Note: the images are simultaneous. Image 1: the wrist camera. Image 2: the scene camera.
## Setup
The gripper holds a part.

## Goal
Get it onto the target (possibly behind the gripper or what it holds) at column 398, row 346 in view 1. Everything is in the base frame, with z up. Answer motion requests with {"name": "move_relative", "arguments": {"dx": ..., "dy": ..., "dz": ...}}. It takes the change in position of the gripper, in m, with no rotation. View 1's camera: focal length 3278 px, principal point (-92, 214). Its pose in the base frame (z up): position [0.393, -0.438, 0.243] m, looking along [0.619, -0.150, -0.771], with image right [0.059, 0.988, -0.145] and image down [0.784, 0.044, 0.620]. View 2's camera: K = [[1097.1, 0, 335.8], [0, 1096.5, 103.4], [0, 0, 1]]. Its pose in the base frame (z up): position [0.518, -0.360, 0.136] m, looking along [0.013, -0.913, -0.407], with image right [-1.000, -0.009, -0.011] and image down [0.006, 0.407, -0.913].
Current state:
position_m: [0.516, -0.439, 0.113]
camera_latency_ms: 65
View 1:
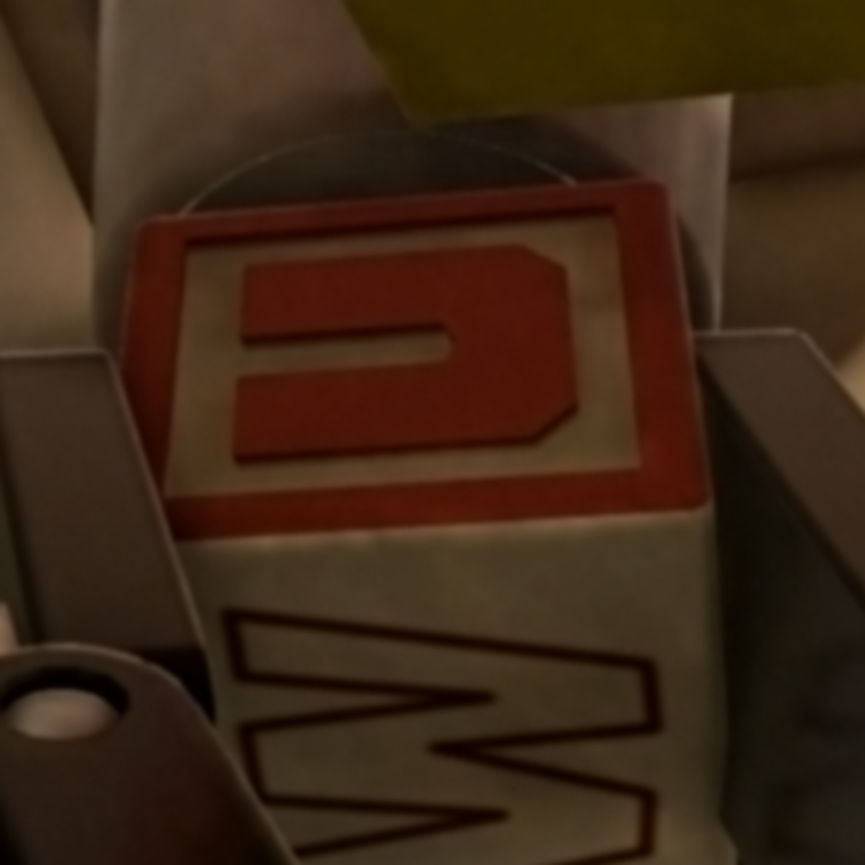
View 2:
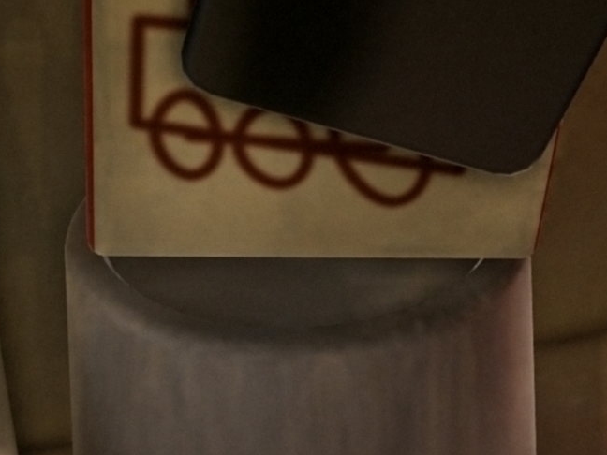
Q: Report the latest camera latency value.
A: 65 ms
